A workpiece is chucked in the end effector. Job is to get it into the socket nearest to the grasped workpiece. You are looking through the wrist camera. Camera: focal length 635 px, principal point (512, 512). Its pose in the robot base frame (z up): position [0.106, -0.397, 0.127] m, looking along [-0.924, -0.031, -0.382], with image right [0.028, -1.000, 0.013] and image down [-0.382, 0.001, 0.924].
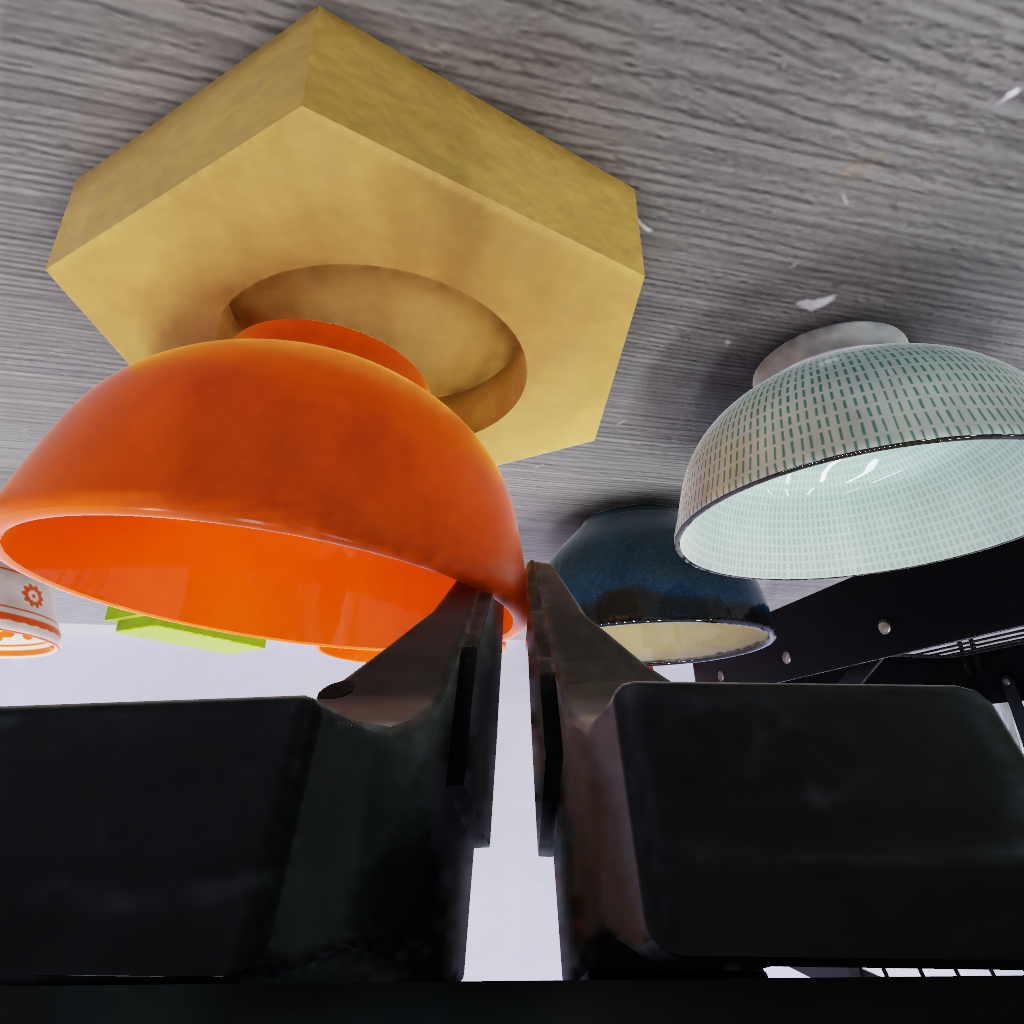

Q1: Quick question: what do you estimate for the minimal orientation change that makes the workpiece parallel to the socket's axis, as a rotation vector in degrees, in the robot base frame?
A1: [6, 0, 0]
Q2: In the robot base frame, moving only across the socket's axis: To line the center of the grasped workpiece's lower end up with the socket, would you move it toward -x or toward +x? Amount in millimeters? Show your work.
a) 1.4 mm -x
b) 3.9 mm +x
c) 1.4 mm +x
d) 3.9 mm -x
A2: Move to the right ≈ 11.3 mm, along [-0.24, -0.97, 0.00]
Move away from the viewer ≈ 1.2 mm, along [-0.97, 0.24, 0.00]
x: 11.3 × -0.24 + 1.2 × -0.97 = -3.9 mm
=> d
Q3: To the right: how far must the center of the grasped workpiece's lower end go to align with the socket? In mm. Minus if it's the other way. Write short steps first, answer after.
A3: Leading end at (332, 381), socket at (377, 375)
Gap along the axis ≈ 4.8 mm
Pushed straight in, it lands at (334, 366)
Its miss has a component of 43.9 px to the left
Scale that way ≈ 3.88 px/mm
Offset = 43.9 / 3.88 = 11.3 mm
=> +11.3
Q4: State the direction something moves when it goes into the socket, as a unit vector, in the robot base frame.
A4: [0.00, 0.00, -1.00]
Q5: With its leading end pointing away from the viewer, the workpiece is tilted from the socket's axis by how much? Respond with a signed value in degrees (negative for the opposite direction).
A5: -2
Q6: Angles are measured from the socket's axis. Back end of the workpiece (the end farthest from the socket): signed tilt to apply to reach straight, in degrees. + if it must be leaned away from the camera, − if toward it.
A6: -2°
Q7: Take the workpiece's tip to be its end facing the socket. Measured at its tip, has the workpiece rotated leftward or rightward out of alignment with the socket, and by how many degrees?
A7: Rightward, 5°
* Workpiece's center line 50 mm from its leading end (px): (291, 564)
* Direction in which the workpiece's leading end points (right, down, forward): [0.08, -0.92, 0.38]
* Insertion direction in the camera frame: [-0.01, -0.92, 0.38]
